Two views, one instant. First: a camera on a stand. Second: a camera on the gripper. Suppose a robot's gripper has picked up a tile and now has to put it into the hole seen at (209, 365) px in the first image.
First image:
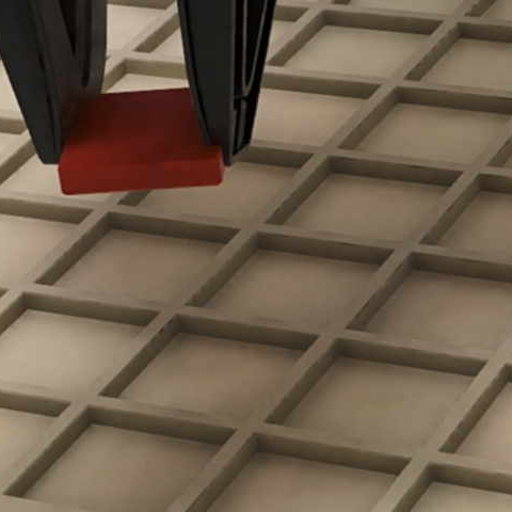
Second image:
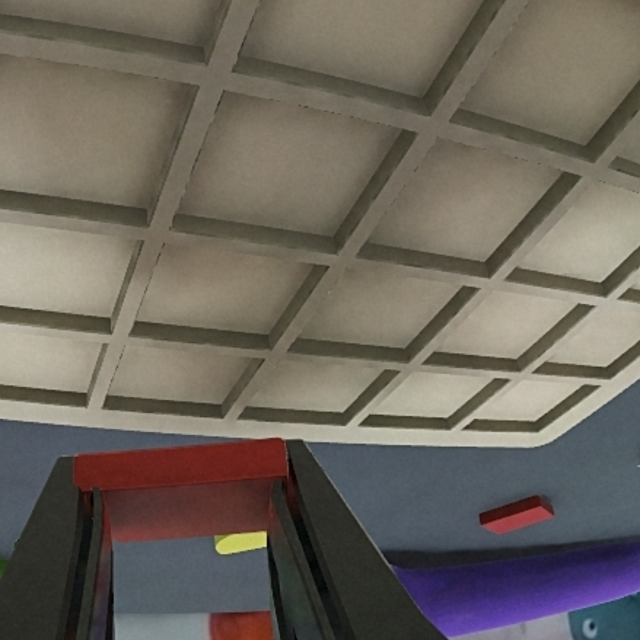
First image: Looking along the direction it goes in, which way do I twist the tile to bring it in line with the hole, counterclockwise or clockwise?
Twist it 22° clockwise.
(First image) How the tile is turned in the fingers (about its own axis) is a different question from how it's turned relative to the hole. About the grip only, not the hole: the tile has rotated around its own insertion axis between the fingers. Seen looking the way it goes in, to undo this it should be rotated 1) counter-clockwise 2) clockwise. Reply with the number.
2
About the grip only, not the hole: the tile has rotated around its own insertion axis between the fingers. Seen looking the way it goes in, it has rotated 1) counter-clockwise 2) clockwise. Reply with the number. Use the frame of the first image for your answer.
1
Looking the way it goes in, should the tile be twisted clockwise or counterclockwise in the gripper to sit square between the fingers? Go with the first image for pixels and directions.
It should be twisted clockwise in the gripper.
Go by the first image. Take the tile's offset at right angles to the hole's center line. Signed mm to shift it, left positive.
-4.3 mm
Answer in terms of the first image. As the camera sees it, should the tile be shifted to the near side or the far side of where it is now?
the near side
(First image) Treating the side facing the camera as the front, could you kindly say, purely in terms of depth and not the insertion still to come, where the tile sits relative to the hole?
Behind it
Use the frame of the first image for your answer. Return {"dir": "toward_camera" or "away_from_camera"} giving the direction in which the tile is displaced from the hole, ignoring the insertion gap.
{"dir": "away_from_camera"}
